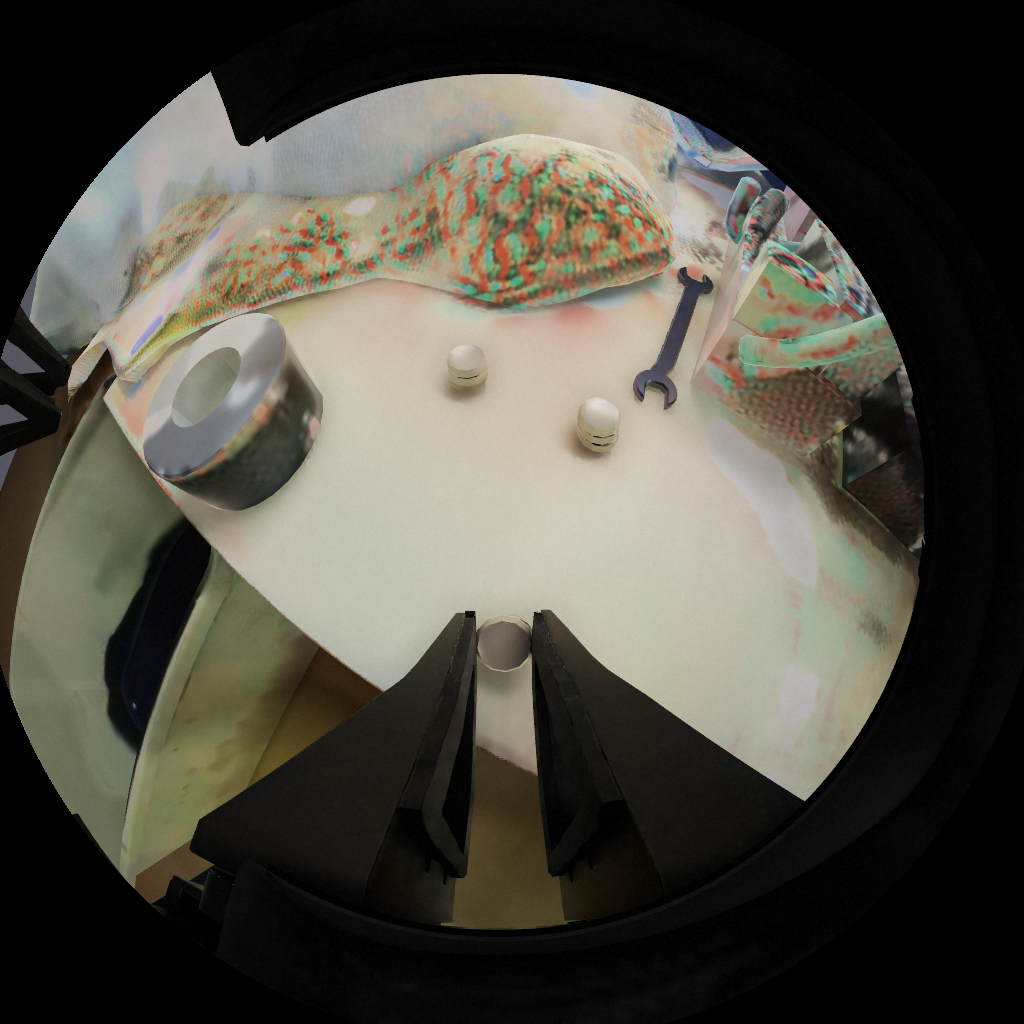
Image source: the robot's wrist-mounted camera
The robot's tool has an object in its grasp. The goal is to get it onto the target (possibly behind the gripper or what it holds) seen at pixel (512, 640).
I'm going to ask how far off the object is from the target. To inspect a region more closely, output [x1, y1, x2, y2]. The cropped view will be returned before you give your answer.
[430, 560, 570, 700]
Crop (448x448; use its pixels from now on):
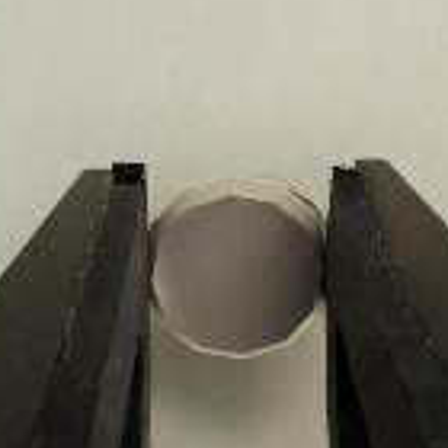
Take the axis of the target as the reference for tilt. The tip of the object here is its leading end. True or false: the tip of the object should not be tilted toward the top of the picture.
True
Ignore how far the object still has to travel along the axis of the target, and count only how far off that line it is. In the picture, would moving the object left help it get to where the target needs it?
No
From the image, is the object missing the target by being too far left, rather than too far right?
Yes
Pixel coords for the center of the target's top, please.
(263, 257)
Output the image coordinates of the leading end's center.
(236, 260)
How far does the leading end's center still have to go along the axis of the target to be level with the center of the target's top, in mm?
Hard to tell when looking along the axis: probably 4 to 17 mm. A side view would settle it.
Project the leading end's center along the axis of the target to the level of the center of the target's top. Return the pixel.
(236, 257)
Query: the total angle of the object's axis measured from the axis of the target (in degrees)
15
